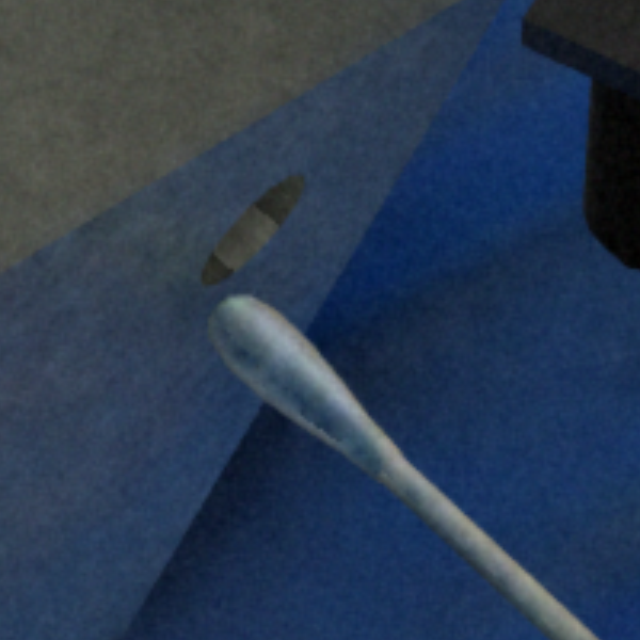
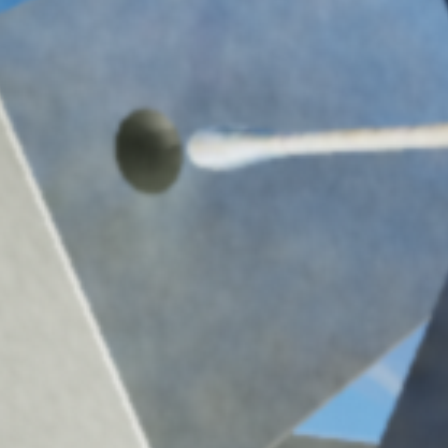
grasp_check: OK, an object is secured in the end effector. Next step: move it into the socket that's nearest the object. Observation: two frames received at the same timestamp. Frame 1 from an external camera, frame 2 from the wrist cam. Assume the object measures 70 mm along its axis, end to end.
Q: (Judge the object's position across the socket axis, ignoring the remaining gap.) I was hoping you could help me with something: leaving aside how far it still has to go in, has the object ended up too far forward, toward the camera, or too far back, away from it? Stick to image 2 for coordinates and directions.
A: back

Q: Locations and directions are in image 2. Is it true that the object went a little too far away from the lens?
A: Yes

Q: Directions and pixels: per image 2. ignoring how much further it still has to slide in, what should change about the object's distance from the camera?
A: make it closer

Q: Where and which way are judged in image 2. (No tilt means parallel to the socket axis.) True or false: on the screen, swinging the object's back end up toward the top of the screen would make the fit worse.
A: False

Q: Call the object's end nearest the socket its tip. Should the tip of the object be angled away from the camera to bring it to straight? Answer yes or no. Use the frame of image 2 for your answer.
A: no

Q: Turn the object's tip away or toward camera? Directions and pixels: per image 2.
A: toward
